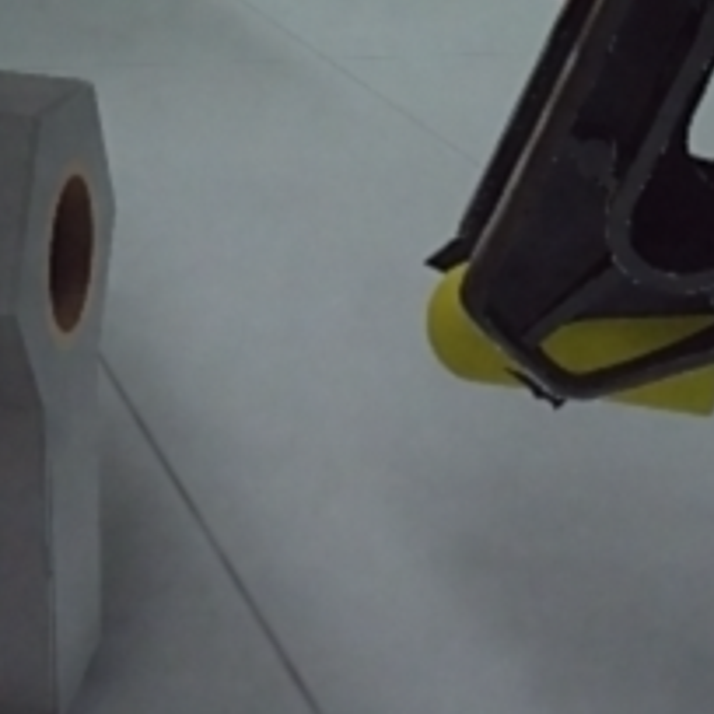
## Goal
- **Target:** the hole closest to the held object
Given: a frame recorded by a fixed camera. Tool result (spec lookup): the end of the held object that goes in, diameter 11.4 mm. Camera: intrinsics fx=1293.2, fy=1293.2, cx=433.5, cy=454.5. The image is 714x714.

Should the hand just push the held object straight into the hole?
Not yet. Tilt the held object's tail end 6° to the far side, pivoting on its leading end. Shift the held object 2 mm toward the top of the picture and 9 mm to the near side. Then guide it straight in.
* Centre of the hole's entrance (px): (72, 254)
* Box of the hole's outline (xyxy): [49, 174, 93, 333]
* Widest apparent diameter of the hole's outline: 159 px
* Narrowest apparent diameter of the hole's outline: 43 px
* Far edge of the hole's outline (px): (92, 257)
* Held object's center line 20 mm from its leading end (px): (663, 337)
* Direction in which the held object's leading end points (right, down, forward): [-0.99, -0.09, 0.08]
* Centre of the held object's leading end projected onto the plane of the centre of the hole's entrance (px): (99, 281)
